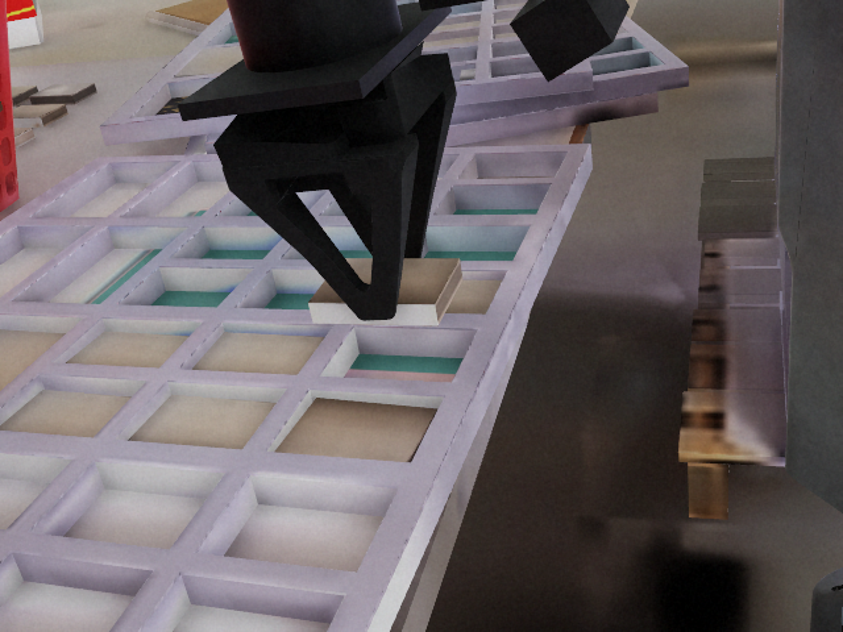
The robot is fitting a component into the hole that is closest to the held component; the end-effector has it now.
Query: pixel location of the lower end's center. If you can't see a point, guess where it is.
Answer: (389, 301)

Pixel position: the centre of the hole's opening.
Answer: (399, 352)

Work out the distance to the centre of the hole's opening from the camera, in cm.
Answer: 42.0 cm

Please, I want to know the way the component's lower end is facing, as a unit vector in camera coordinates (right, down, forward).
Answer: [0.15, 0.86, 0.48]

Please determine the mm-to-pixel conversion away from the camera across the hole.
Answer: 1.2

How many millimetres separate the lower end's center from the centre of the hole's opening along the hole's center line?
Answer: 23 mm

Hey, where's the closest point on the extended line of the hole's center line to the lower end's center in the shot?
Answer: (390, 303)

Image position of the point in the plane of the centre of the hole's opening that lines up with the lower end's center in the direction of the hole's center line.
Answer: (397, 350)

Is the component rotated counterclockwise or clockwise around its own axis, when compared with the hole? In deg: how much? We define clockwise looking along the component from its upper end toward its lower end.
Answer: counterclockwise, 1°

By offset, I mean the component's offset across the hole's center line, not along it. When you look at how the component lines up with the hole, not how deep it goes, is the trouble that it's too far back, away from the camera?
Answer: Yes

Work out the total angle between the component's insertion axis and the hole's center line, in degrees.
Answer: 1°
